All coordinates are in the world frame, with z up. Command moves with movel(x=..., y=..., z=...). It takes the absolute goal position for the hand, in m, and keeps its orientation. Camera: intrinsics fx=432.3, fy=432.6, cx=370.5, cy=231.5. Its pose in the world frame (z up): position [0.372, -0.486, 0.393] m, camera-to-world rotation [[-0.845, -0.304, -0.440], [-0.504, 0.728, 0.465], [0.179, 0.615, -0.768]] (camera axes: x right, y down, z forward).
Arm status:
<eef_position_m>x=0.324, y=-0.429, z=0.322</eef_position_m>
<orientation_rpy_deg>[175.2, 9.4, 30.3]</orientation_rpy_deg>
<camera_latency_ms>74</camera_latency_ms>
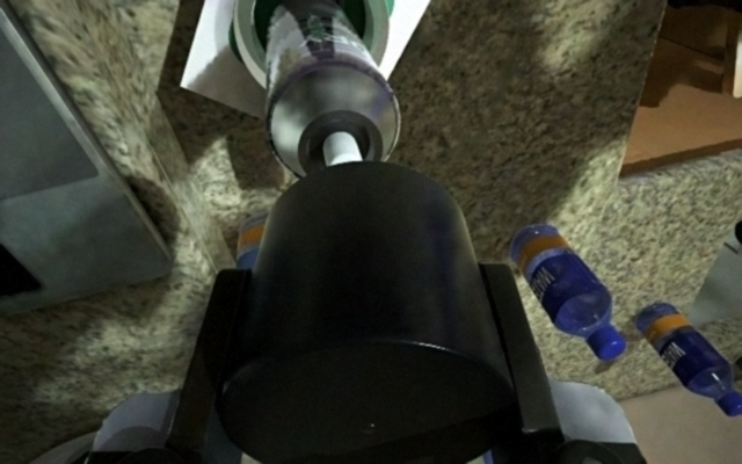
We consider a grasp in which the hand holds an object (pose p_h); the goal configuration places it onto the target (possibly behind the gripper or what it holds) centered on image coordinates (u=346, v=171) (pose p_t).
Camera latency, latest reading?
74 ms
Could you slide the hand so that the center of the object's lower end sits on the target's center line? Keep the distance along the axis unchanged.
movel(x=0.324, y=-0.429, z=0.322)
